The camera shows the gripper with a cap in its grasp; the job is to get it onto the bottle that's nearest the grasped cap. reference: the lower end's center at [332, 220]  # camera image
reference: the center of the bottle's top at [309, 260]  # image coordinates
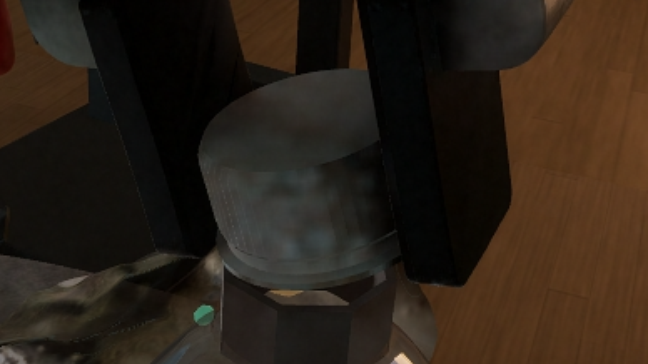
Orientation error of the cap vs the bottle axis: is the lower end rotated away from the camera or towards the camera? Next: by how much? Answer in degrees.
Away, 2°

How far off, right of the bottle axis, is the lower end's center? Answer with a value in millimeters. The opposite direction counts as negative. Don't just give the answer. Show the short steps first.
Lower end at [332, 220], bottle at [309, 260]
Gap along the axis ≈ 7.0 mm
Pushed straight on, it lands at [327, 265]
Its miss has a component of 19.2 px right
Scale that way ≈ 7.44 px/mm
Offset = 19.2 / 7.44 = 2.6 mm
So: 2.6

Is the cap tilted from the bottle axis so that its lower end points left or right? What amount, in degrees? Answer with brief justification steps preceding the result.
Lower end at [332, 220]
10 mm back along its center line: [315, 154]
If it were straight, that would be at [338, 152]
The difference has a component of 22.5 px left
At about 7.85 px/mm, that's 22.5 / 7.85 = 2.9 mm
Its top leans asin(2.9 / 10) = 17° that way, so its lower end points right
So: Right, 17°

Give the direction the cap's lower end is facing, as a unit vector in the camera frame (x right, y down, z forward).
[0.19, 0.88, 0.43]

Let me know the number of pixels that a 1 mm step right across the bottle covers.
7.4

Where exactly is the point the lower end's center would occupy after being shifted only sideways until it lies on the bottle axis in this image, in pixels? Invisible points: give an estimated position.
[312, 215]
